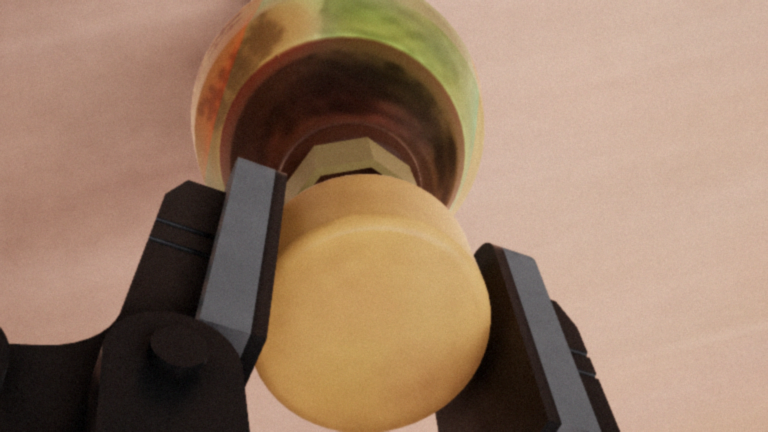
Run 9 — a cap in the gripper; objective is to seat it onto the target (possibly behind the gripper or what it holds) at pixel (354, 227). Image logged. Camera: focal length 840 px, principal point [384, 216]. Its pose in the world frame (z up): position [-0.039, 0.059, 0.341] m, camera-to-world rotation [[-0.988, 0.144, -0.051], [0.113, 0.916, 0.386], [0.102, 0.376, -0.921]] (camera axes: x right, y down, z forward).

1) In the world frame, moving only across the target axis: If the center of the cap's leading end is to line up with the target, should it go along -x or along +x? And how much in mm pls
-x, 0.5 mm
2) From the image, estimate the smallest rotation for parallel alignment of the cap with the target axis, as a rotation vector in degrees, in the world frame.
[-1, 1, 0]
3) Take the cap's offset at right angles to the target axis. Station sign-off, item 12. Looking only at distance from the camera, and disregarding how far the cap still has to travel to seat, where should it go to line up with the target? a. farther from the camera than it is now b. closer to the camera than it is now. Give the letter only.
a
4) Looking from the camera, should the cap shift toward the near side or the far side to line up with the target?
Far side
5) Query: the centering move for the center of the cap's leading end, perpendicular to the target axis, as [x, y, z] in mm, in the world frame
[-0.5, 5.3, 0.0]
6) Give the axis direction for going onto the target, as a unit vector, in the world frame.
[0.00, 0.00, -1.00]
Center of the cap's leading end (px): [361, 276]
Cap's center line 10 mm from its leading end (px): [368, 309]
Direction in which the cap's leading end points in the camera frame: [-0.11, -0.36, 0.93]
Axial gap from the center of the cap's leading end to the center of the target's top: 29.7 mm
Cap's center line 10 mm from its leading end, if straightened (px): [367, 310]
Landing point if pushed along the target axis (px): [348, 200]
